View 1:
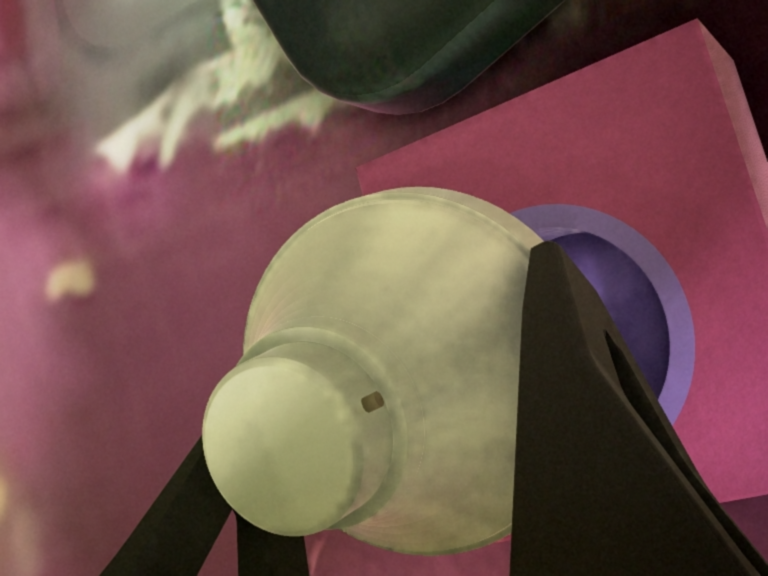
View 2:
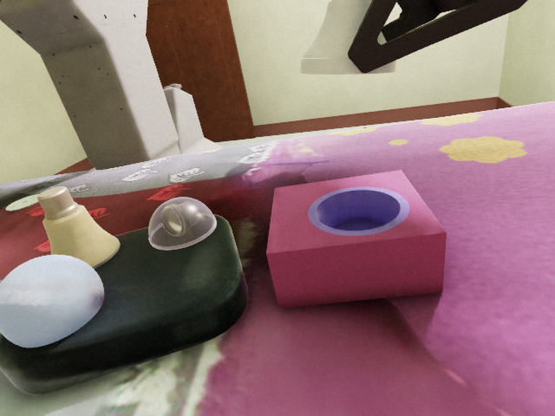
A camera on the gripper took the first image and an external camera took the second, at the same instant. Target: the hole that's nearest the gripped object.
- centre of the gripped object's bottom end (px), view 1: (420, 366)
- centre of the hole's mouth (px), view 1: (551, 343)
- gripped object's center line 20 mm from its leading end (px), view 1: (370, 395)
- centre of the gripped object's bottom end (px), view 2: (346, 72)
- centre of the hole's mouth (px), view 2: (356, 208)
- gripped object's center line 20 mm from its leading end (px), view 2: (348, 37)
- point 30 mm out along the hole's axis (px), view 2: (353, 170)
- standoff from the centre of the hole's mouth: 93.0 mm
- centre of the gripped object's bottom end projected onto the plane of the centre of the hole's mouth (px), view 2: (356, 200)
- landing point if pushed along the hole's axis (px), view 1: (594, 337)

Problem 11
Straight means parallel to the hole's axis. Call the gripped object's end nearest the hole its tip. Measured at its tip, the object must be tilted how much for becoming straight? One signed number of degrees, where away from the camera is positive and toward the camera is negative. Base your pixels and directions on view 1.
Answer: -5°

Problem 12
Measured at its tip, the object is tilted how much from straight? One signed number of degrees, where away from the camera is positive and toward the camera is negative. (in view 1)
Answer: +5°

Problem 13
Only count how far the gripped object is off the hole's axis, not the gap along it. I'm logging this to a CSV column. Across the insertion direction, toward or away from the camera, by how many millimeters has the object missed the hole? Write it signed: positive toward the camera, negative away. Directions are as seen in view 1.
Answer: 11.5

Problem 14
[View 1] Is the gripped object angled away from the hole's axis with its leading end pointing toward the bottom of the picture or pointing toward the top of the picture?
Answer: up

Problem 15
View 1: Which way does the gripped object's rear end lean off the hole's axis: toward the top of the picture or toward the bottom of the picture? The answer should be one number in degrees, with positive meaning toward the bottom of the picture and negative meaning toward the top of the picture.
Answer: 8

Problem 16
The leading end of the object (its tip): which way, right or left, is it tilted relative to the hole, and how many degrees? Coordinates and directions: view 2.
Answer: Left, 8°

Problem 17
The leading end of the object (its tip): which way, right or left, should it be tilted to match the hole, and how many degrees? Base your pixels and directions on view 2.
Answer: Right, 8°
